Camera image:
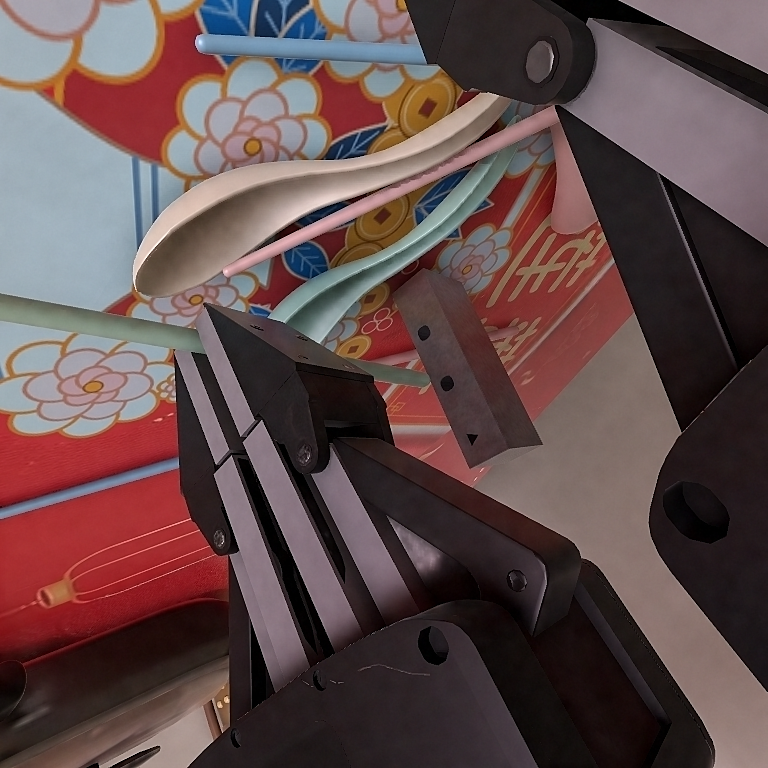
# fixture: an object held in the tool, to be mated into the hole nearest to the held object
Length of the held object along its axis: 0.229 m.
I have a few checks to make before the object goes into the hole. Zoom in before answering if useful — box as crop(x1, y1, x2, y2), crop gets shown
crop(360, 310, 480, 430)
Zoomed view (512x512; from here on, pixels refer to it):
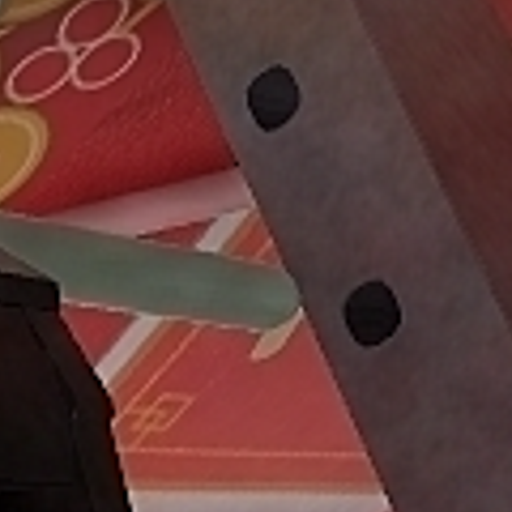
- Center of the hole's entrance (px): (372, 313)
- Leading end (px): (281, 300)
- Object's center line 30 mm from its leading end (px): (94, 268)
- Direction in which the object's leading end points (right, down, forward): [0.61, 0.09, 0.79]
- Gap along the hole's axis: 0.021 m
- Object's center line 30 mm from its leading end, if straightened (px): (87, 284)
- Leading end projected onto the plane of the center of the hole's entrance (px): (395, 310)
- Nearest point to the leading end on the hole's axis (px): (257, 304)
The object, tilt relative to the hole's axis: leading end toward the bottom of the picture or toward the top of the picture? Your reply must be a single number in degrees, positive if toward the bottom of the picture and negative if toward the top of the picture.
3
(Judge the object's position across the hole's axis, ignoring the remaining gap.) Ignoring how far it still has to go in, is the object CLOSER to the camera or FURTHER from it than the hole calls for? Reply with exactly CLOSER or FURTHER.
CLOSER
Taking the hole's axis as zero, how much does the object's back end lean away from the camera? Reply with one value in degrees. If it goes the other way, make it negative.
-1
